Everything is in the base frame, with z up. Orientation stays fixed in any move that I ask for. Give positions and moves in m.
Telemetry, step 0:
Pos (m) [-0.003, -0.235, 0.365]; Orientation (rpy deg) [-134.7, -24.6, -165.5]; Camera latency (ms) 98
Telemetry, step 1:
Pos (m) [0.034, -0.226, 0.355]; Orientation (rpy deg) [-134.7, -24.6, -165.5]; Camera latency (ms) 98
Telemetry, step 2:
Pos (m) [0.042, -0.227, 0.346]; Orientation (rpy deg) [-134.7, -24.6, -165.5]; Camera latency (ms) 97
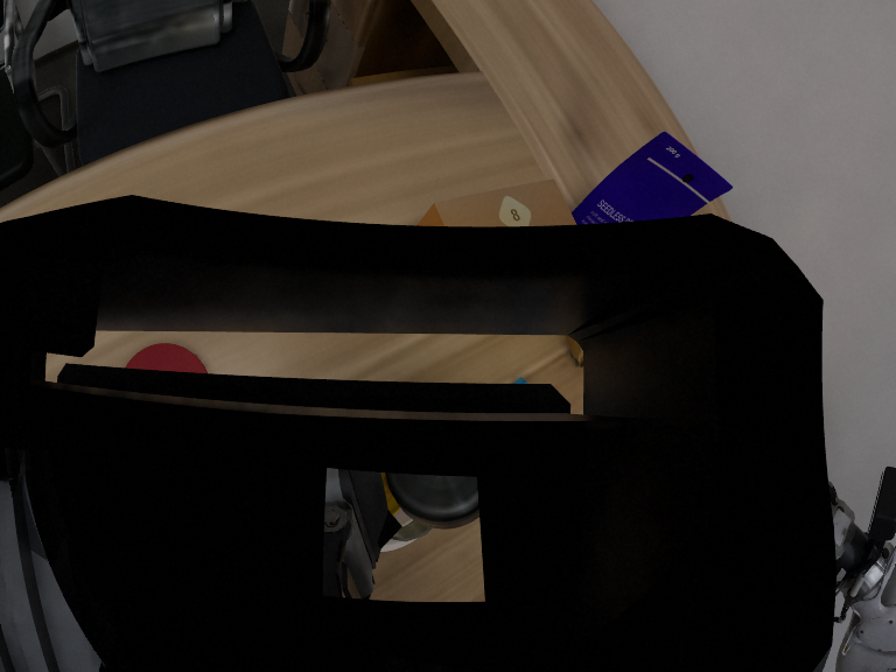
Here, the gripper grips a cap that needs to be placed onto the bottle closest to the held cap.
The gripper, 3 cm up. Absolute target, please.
[0.042, -0.227, 0.376]

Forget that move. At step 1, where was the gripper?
[0.034, -0.226, 0.355]
